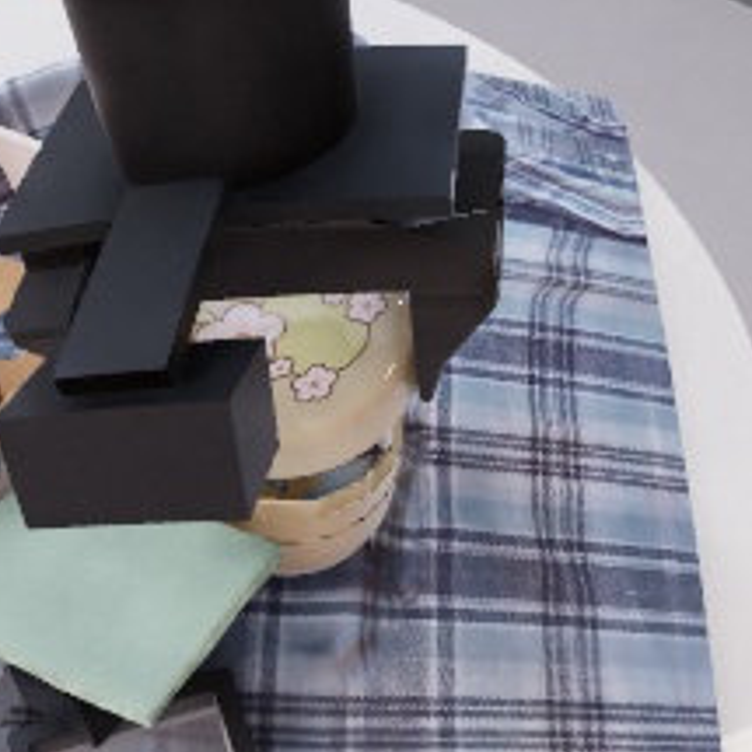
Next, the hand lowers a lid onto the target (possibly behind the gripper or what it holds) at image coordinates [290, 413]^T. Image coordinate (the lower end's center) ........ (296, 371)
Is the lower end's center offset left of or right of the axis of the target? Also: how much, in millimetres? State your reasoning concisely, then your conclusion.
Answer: Lower end at (296, 371), target at (290, 413)
Gap along the axis ≈ 13.0 mm
Pushed straight on, it lands at (294, 397)
Its miss has a component of 2.3 px right
Scale that way ≈ 3.19 px/mm
Offset = 2.3 / 3.19 = 0.7 mm
=> 0.7 mm right
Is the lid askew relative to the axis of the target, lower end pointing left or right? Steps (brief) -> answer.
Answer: Lower end at (296, 371)
20 mm back along its center line: (283, 330)
If it were straight, that would be at (299, 326)
The difference has a component of 16.2 px left
At about 3.5 px/mm, that's 16.2 / 3.5 = 4.6 mm
Its back end leans asin(4.6 / 20) = 13° that way, so its lower end points right
=> right
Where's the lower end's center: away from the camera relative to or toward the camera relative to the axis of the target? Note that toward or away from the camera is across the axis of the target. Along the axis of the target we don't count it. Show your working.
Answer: Lower end at (296, 371), target at (290, 413)
Gap along the axis ≈ 13.0 mm
Pushed straight on, it lands at (294, 397)
Its miss has a component of 15.5 px away from the camera
Scale that way ≈ 2.52 px/mm
Offset = 15.5 / 2.52 = 6.2 mm
=> away
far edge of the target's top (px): (297, 332)
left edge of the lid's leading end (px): (178, 384)
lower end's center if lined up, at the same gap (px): (292, 386)
